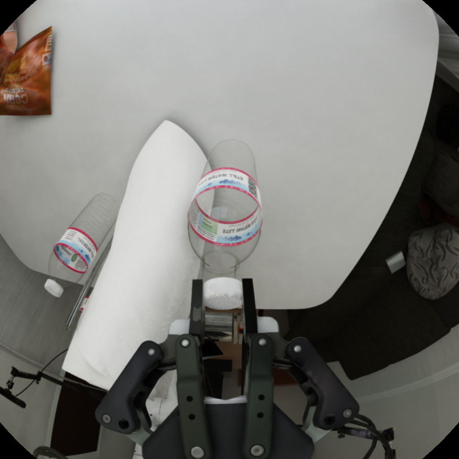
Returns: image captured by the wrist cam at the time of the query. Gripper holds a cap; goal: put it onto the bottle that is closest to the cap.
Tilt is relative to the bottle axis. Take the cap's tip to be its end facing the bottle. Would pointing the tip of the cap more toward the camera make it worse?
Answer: Yes

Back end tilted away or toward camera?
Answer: away

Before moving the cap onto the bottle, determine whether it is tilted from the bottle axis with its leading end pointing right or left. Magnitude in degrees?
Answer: 5° left

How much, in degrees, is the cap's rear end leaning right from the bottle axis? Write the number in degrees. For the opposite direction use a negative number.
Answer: 5

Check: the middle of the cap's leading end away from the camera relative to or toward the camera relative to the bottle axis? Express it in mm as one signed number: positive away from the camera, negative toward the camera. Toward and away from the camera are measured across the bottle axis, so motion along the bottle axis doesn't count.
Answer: 6.6

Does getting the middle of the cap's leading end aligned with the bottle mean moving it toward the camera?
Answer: yes

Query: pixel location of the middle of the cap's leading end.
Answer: (223, 287)

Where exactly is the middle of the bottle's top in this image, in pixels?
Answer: (218, 275)

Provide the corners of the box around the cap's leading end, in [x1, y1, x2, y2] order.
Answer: [202, 276, 244, 295]

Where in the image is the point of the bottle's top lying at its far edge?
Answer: (218, 284)

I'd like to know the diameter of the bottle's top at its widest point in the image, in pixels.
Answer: 34

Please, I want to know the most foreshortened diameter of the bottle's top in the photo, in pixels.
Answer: 19

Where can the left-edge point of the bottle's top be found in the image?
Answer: (201, 273)

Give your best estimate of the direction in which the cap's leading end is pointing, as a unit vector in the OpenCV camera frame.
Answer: [-0.03, -0.74, 0.68]

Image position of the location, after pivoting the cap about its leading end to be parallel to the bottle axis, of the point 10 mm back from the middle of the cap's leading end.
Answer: (222, 300)

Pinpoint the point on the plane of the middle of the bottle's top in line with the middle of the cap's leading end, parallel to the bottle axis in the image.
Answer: (223, 281)
